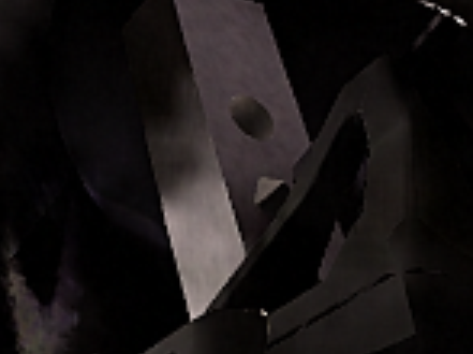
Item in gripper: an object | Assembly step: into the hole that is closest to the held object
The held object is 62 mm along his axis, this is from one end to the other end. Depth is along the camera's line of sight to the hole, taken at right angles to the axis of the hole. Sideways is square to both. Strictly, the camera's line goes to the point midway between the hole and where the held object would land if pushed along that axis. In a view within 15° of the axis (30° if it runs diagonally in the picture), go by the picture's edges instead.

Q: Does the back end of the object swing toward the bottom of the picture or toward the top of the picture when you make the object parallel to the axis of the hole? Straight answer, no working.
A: down

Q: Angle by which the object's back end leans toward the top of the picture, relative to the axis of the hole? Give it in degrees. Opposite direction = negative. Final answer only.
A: 9

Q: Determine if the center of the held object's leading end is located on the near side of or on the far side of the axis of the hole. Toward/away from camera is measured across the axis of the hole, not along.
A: far side

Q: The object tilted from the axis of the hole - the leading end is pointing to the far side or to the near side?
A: near side

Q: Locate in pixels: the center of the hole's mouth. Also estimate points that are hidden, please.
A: (279, 204)

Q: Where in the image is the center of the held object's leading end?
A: (311, 187)

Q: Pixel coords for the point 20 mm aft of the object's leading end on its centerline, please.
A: (367, 120)

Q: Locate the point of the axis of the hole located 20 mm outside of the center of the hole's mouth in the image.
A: (339, 153)

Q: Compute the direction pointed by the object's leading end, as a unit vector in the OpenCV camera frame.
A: [-0.61, 0.73, 0.31]

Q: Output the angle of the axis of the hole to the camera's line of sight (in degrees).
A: 52

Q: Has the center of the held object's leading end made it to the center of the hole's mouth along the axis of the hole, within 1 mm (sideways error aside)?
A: no

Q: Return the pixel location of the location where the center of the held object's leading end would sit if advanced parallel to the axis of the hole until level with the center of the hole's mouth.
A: (298, 198)
